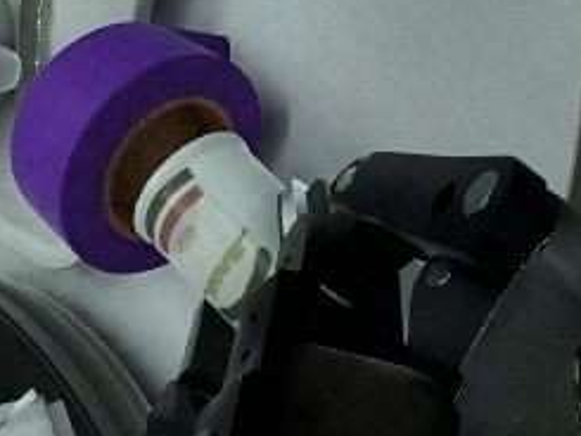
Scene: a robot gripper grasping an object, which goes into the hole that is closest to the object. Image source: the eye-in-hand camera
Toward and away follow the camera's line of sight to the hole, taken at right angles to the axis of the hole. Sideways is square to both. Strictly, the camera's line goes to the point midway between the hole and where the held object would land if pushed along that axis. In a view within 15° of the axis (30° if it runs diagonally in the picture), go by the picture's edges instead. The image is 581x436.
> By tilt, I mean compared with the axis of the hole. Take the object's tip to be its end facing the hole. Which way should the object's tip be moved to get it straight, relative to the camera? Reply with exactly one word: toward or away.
away
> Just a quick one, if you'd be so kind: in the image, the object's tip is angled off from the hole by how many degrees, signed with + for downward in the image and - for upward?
-8°
